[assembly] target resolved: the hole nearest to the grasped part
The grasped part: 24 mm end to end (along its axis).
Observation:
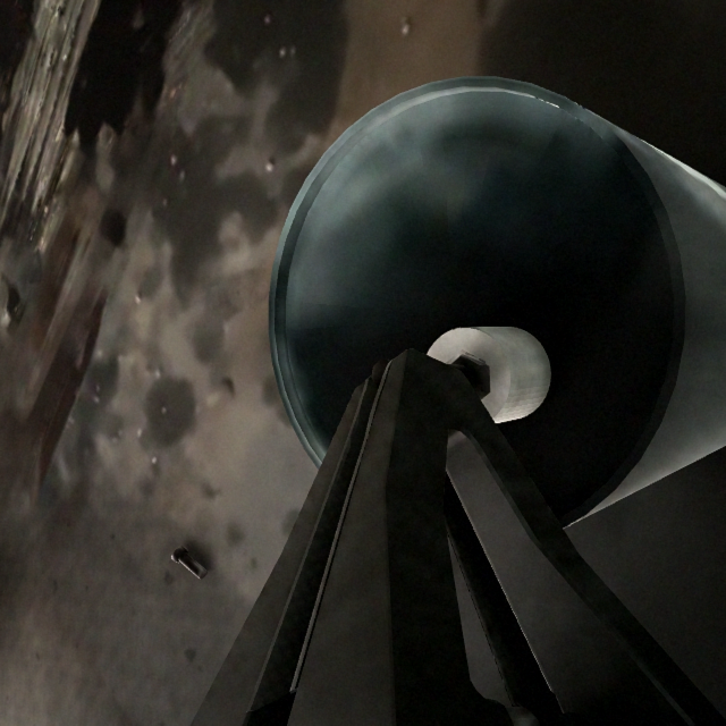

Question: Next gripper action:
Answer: Swing the grasped part's rear end 5.6° toward the bottom of the picture and 9.7° to the near side, pivoting on its leading end. Shift the grasped part 0.7 mm toward the top of the picture and 2.7 mm to the far side. Then slide it straight in.
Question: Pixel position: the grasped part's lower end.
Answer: (474, 380)
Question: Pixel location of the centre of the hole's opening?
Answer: (465, 377)
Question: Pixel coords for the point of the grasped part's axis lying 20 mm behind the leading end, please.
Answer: (398, 377)
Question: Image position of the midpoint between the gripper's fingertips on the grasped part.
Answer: (413, 380)
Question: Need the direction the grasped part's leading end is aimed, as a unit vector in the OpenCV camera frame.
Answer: [0.72, 0.04, 0.70]
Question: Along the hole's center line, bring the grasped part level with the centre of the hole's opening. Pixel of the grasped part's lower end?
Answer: (478, 380)
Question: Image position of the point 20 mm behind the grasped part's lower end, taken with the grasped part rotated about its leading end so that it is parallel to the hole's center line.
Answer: (415, 387)
